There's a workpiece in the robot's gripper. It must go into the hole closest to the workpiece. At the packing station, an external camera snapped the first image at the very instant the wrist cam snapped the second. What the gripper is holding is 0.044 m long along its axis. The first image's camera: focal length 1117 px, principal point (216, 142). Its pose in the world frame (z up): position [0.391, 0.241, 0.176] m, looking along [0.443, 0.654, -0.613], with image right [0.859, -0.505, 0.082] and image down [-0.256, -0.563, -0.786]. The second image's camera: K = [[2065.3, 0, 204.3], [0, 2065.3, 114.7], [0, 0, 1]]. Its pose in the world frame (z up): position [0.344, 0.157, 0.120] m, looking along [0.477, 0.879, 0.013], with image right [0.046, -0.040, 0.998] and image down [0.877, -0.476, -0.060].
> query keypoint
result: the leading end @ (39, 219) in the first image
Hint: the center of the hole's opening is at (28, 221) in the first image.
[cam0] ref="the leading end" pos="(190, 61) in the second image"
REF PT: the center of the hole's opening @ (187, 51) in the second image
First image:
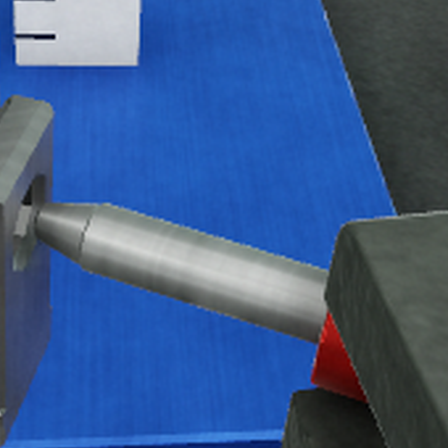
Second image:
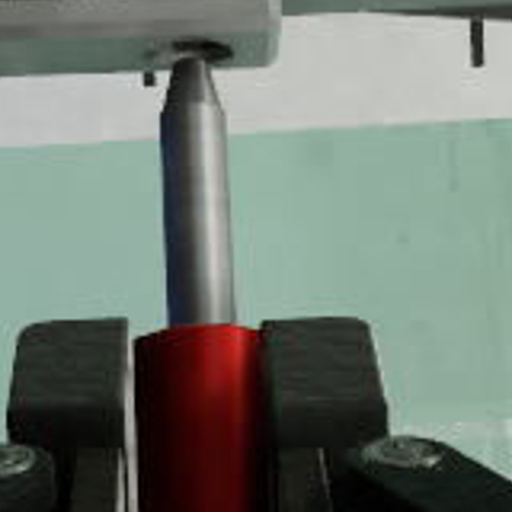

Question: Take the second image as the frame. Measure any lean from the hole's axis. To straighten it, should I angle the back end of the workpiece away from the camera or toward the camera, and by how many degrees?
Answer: Away from the camera, 6 degrees

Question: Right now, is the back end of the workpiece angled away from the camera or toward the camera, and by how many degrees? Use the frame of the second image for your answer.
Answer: Toward the camera, 6 degrees
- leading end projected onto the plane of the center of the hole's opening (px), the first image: (29, 217)
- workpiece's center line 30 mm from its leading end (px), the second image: (208, 455)

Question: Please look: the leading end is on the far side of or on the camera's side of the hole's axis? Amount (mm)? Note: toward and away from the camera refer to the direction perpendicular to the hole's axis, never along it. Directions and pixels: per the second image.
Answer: far side, 0.3 mm
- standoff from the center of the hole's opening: 0.7 mm
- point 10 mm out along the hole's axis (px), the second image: (191, 180)
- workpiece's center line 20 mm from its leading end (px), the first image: (307, 302)
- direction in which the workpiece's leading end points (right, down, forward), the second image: [-0.04, -0.94, 0.35]
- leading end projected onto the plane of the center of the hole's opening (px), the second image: (189, 52)
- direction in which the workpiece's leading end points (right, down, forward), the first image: [-0.94, -0.27, 0.19]

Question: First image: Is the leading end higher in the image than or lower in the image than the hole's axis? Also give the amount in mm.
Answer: higher, 0.3 mm
